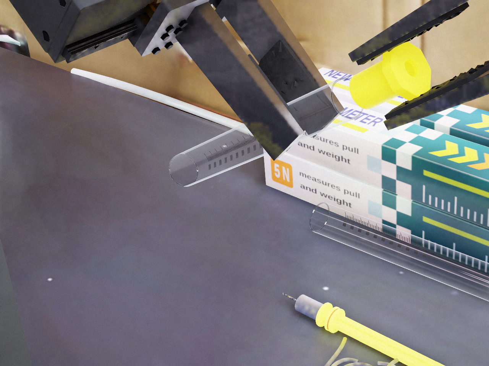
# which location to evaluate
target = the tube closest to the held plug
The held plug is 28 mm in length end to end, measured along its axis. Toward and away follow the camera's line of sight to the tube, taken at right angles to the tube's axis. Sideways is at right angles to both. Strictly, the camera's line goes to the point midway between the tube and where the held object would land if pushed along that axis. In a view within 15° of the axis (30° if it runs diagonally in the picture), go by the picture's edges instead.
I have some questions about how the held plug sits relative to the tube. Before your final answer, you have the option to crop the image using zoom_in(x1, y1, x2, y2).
zoom_in(300, 30, 440, 170)
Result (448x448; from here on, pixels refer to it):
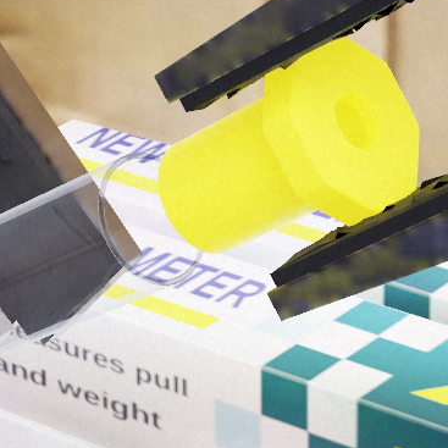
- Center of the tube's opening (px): (154, 218)
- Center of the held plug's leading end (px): (199, 198)
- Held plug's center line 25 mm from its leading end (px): (337, 130)
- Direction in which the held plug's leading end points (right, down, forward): [-0.61, 0.28, 0.74]
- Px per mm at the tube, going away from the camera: 5.3
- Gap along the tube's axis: 9.3 mm
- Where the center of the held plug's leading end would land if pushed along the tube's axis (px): (154, 218)
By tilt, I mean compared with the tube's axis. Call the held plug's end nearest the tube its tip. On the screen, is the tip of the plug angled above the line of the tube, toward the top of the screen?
No
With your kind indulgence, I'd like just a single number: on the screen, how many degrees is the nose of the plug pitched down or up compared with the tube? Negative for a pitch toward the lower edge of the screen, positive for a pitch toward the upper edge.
-2°
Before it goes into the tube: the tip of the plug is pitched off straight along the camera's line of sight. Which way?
Toward the lens
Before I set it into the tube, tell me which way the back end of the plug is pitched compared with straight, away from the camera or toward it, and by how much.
Away from the camera by 6°
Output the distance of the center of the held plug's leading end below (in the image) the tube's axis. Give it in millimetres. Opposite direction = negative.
0.0
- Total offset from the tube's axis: 0.1 mm
